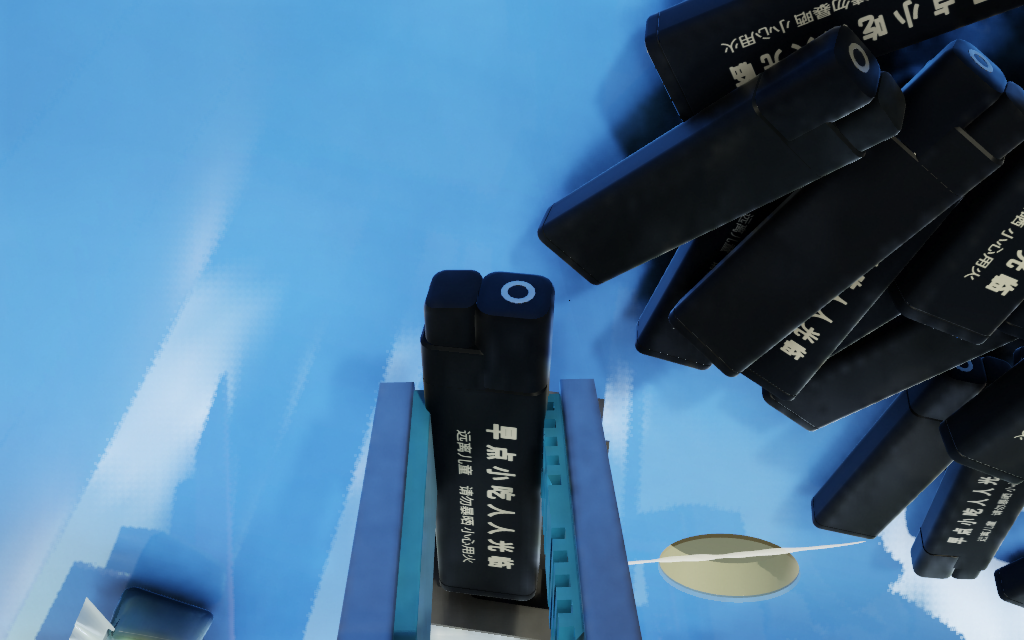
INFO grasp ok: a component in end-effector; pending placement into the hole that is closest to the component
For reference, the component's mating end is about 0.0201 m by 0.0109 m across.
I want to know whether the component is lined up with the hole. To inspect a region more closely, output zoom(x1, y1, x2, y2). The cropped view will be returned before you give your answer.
zoom(340, 230, 750, 640)
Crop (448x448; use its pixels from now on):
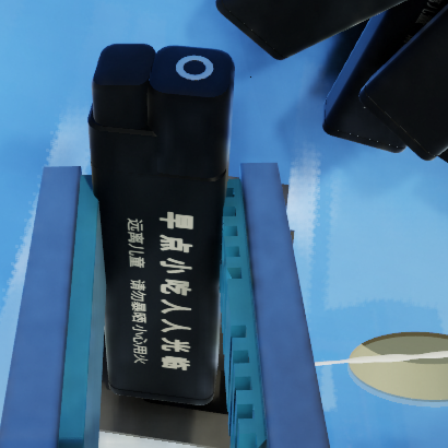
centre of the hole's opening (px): (195, 377)
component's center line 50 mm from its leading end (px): (161, 202)
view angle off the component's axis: 32 degrees
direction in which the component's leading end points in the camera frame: [-0.01, 0.74, 0.67]
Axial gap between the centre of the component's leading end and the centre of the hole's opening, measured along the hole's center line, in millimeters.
Hard to tell from nearly end-on: roughly 0 to 8 mm. A look from the side would settle it.
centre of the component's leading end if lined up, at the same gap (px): (195, 374)
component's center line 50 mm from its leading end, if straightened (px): (158, 300)
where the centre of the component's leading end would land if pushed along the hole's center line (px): (164, 380)
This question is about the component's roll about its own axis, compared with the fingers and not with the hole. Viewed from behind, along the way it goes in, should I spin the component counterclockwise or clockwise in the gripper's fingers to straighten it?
counterclockwise
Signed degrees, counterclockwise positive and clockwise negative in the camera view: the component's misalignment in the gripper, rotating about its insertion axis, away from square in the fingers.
-9°
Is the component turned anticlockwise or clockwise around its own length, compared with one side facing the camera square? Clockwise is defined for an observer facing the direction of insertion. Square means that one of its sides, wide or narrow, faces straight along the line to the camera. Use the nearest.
clockwise
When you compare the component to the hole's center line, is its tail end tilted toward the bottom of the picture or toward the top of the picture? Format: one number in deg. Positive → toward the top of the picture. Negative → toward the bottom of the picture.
19
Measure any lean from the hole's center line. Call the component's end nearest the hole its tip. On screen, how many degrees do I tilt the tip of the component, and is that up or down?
19°, up
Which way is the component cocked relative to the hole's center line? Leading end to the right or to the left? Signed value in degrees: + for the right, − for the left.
0
